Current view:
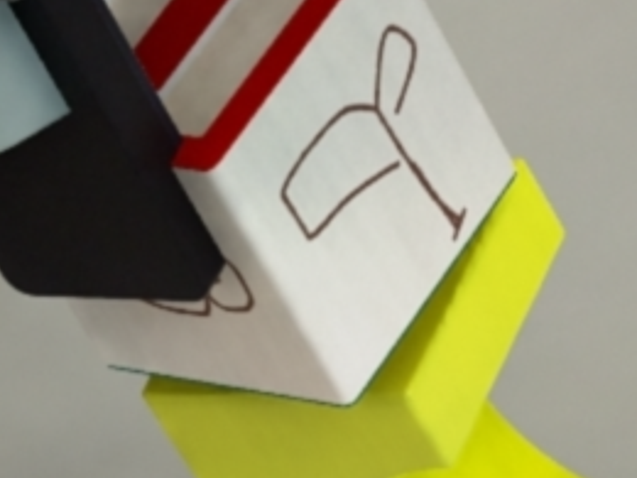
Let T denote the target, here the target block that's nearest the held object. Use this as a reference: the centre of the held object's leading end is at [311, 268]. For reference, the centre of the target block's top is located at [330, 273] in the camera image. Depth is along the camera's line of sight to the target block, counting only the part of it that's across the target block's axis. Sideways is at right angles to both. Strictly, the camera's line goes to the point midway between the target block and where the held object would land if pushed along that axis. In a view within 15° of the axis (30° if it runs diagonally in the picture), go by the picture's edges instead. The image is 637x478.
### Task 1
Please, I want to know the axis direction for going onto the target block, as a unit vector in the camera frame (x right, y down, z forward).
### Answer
[0.39, 0.69, 0.61]
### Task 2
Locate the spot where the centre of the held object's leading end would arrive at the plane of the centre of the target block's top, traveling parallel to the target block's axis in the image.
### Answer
[322, 287]
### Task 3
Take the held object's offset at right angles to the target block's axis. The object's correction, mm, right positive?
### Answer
1.3 mm
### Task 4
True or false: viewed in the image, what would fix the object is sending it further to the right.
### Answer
True
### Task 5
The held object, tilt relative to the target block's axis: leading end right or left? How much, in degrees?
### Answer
0.3° left
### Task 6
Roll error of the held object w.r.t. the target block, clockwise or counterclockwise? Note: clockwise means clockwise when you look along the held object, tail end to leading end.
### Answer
clockwise
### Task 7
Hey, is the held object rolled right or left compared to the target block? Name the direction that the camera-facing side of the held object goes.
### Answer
left
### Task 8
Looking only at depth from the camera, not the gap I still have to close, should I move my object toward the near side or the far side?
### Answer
Toward the far side.
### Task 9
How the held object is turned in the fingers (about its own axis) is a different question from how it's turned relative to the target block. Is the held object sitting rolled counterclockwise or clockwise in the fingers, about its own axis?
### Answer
clockwise
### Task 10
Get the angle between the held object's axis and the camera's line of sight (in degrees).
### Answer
53.3
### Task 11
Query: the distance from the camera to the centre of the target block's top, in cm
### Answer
53.3 cm
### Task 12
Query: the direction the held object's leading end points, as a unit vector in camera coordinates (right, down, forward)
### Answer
[0.39, 0.70, 0.61]
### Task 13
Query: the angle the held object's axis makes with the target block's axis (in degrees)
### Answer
0.4
